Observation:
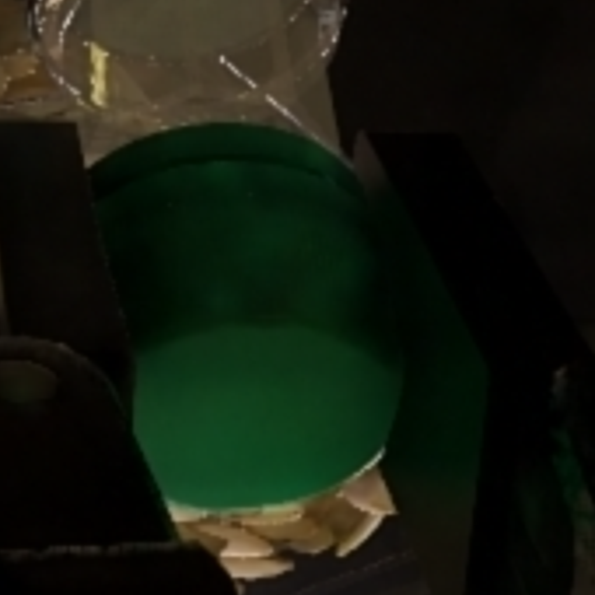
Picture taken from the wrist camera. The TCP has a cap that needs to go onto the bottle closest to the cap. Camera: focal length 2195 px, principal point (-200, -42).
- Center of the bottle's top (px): (205, 170)
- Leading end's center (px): (208, 230)
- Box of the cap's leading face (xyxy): [48, 120, 369, 329]
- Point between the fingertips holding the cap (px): (206, 237)
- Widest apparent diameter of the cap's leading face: 322 px
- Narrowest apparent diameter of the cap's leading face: 206 px
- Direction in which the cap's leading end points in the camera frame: [0.02, -0.67, 0.74]
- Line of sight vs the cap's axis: 50°
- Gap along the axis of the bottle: 4.5 mm
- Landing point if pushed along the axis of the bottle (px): (202, 185)

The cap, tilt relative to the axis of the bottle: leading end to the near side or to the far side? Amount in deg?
Far side, 3°

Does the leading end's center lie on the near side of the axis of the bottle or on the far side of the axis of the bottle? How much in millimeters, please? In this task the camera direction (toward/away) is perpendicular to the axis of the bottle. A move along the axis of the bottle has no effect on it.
Far side, 1.9 mm

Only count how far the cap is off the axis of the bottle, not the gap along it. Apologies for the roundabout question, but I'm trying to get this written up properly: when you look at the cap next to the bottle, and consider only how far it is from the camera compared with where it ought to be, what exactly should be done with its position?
Move it closer to the camera

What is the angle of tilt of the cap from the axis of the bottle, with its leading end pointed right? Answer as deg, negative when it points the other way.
-1
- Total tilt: 4°
